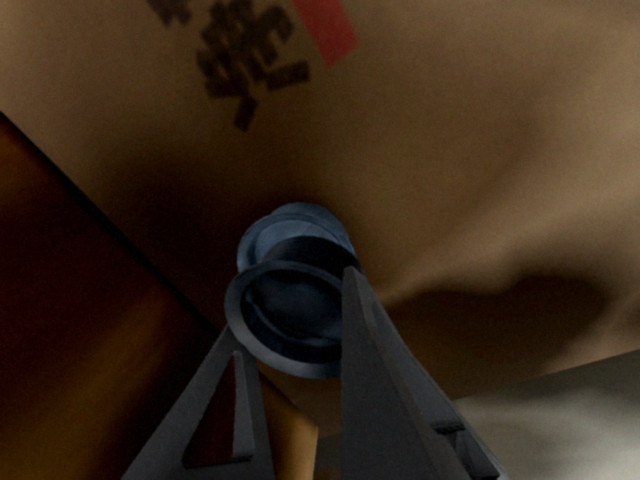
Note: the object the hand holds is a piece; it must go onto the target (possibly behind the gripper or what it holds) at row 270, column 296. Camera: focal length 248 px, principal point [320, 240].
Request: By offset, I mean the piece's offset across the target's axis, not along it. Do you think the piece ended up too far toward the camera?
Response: No
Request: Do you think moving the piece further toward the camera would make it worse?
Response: No
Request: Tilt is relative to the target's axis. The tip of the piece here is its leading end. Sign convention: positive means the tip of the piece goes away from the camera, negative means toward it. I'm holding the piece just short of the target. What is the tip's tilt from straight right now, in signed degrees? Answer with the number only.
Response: -5
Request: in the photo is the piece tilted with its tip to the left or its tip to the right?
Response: right
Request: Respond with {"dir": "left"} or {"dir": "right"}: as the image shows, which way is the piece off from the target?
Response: {"dir": "right"}
